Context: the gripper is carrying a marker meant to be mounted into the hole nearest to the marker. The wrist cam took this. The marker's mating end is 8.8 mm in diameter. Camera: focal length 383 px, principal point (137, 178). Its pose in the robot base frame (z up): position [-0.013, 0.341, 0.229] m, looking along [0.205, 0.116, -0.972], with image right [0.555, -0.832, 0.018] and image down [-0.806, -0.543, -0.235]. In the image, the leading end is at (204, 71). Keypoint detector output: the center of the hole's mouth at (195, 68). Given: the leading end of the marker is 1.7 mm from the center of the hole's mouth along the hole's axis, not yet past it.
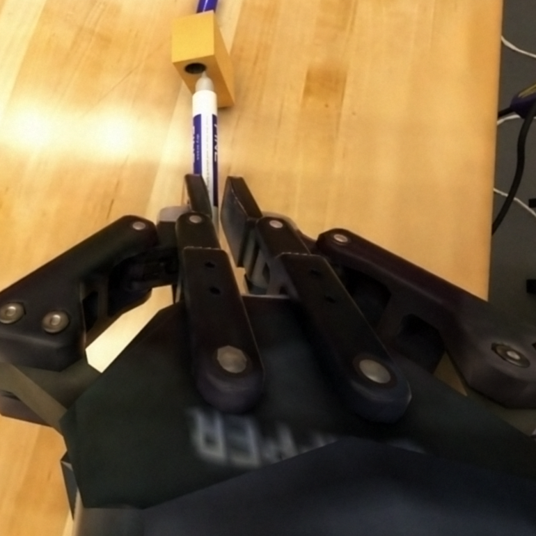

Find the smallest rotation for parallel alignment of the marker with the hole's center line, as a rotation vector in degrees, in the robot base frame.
[3, -4, 1]

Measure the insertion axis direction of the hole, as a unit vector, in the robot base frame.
[0.85, 0.53, 0.00]

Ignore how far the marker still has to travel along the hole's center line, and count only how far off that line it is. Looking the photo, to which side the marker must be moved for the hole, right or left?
Left

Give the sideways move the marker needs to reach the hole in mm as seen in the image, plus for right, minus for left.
-4.5 mm

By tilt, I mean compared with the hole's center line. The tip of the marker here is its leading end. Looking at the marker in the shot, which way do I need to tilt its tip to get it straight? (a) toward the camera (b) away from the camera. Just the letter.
a

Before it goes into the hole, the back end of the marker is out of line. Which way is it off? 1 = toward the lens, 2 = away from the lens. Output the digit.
1
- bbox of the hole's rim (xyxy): [184, 63, 205, 73]
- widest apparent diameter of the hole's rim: 21 px
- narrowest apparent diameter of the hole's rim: 11 px
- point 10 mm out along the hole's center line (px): (195, 86)
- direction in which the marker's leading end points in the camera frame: [0.04, -0.95, 0.32]
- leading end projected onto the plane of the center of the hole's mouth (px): (204, 68)
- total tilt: 5°
